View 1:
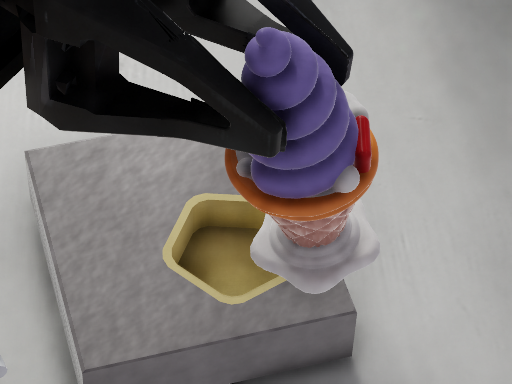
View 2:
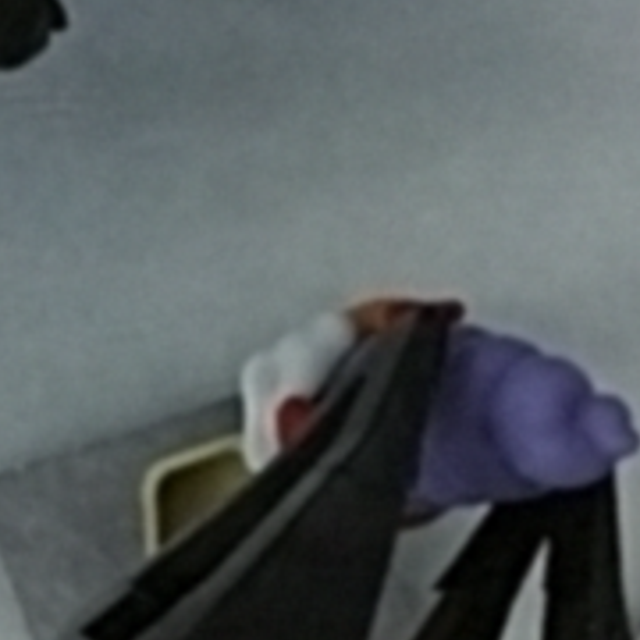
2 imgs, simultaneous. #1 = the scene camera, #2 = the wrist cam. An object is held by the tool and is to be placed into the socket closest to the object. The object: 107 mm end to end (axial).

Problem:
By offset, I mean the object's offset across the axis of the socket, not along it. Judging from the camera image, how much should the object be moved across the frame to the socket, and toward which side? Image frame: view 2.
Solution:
16.1 mm toward the left
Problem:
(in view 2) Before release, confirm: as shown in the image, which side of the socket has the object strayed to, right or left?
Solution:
Right
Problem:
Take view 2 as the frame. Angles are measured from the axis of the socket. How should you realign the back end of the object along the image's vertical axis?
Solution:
Tilt it up
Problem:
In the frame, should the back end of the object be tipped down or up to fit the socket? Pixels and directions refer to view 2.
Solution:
up
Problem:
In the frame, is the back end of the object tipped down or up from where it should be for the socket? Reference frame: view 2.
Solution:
down
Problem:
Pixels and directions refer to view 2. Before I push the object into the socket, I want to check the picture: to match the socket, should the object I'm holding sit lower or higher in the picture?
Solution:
lower
